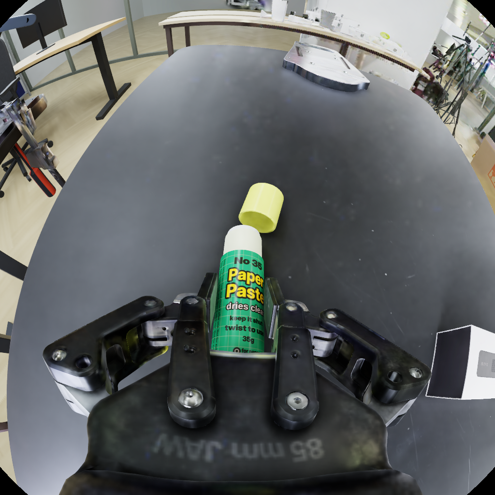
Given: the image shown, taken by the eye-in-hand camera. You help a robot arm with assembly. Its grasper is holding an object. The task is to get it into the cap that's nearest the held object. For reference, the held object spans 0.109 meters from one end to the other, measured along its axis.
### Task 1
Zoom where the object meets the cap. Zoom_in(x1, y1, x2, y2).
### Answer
zoom_in(130, 190, 320, 380)
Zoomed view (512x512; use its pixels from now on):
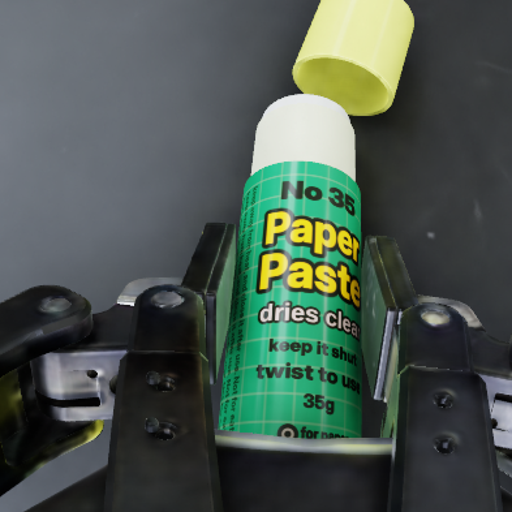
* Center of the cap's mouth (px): (342, 87)
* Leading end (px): (306, 123)
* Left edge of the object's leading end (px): (262, 115)
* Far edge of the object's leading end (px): (299, 150)
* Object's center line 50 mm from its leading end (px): (297, 286)
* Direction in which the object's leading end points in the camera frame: [0.03, -0.79, 0.62]
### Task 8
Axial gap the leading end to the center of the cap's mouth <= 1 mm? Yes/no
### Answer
No
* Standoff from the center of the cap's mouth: 14.6 mm
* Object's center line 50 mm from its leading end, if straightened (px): (245, 291)
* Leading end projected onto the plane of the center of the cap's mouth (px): (321, 81)
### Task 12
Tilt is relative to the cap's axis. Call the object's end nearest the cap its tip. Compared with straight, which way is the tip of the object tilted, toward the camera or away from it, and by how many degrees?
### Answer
Away from the camera, 15°
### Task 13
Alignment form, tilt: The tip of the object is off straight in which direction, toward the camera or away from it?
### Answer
The tip is off straight by 15° away from the camera.
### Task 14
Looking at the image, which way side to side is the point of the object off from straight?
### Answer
Left
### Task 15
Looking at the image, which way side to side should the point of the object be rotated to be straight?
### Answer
Right
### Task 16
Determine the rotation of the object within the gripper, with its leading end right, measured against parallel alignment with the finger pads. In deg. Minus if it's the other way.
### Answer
0
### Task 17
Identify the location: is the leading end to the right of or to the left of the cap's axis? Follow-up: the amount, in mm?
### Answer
Left, 6.2 mm
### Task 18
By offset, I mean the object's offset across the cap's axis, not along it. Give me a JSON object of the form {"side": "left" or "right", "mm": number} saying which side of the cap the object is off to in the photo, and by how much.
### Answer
{"side": "left", "mm": 6.2}
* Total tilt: 20°
